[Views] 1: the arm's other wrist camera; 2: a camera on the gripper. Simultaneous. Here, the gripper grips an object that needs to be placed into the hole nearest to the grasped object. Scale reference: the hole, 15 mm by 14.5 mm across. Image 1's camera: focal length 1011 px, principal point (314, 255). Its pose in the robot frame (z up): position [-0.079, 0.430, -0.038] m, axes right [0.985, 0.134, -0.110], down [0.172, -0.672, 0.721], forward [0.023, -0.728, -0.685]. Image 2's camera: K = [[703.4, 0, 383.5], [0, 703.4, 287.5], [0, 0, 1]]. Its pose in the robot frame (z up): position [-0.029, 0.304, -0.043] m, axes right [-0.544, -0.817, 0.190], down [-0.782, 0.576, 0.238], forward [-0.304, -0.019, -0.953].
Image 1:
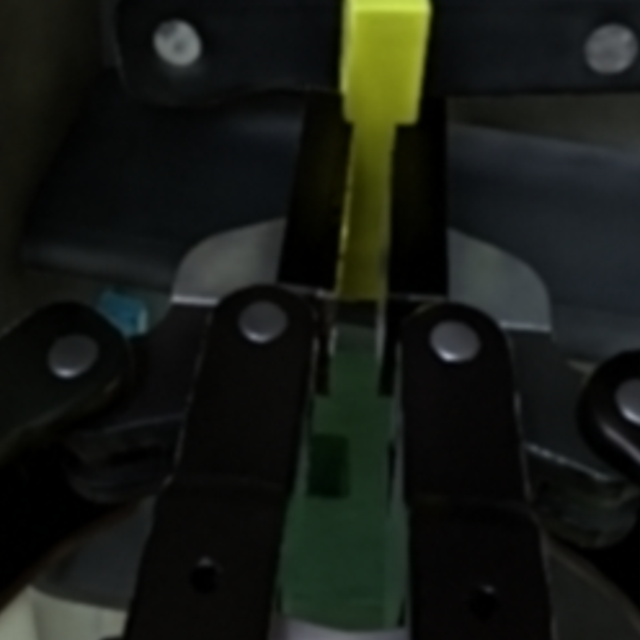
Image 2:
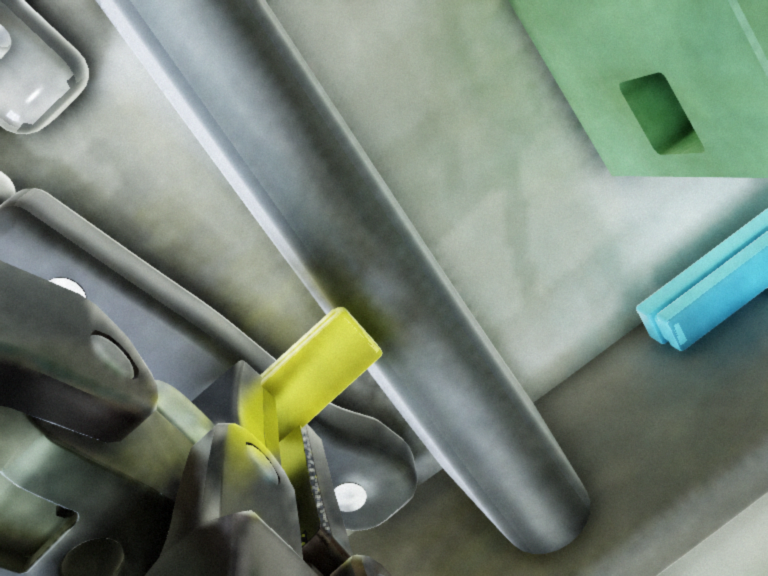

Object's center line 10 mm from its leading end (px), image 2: (315, 368)

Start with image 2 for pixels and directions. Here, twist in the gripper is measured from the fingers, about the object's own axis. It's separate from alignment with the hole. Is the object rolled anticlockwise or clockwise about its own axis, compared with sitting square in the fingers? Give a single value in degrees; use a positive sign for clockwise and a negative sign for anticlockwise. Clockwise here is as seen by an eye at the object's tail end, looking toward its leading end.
-8

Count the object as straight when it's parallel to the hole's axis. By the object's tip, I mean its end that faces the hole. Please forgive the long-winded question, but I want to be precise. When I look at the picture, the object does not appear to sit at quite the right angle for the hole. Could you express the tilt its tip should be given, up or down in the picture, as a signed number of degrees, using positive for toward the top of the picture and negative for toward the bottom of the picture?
-7°

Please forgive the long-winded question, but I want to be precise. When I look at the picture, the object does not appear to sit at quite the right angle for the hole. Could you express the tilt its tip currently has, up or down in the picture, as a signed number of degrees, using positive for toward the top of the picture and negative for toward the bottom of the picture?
+7°
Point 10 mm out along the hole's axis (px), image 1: (321, 437)
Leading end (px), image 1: (363, 277)
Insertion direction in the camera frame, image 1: [-0.13, 0.67, 0.73]
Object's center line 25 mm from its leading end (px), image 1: (373, 168)
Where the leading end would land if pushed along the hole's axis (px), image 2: (660, 116)
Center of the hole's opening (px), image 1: (315, 463)
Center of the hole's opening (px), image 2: (659, 116)
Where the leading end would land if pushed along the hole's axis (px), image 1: (315, 465)
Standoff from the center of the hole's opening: 59 mm
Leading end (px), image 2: (361, 326)
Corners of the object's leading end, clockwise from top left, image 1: (332, 254), (389, 253), (395, 300), (336, 302)

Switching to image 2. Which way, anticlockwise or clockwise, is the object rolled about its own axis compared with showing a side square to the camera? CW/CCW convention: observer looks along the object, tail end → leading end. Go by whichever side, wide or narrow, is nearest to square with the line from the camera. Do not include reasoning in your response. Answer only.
Clockwise
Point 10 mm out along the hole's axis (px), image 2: (609, 151)

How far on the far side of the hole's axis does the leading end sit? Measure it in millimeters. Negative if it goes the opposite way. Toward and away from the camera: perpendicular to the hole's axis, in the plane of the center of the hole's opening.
0

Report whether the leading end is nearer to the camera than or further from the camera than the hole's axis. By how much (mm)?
0 mm
